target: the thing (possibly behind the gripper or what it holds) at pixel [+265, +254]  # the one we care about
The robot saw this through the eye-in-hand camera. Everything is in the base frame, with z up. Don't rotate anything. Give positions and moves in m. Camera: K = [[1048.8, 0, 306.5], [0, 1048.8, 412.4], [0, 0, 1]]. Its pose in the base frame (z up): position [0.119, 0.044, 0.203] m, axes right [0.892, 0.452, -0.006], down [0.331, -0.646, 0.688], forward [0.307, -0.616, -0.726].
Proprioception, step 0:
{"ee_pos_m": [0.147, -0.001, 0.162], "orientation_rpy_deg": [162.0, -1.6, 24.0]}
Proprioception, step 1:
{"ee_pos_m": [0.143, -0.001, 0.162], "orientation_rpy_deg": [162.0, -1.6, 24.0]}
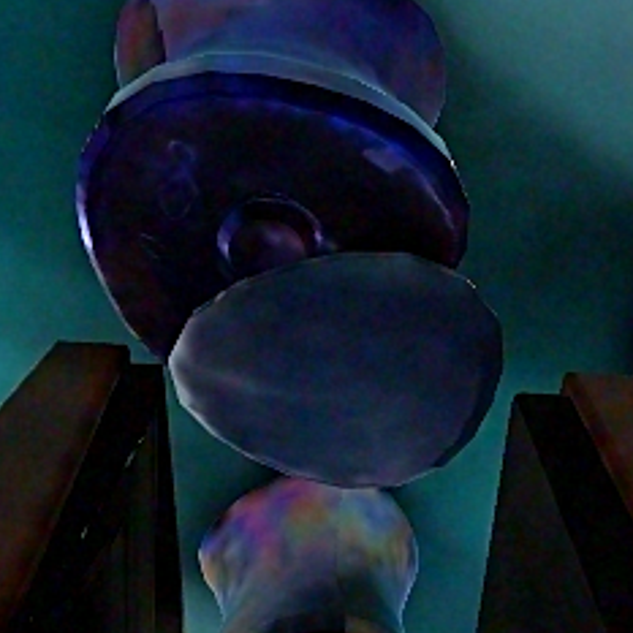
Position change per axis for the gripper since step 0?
[-0.004, 0.000, 0.000]
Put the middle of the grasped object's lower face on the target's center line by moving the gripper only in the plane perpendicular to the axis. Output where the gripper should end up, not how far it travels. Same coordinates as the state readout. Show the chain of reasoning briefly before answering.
Now at [0.143, -0.001, 0.162]
Move by [-0.007, 0.003, 0.000]
x: 0.143 - 0.007 = 0.136
y: -0.001 + 0.003 = 0.002
z: 0.162 + 0.000 = 0.162
Answer: [0.136, 0.002, 0.162]
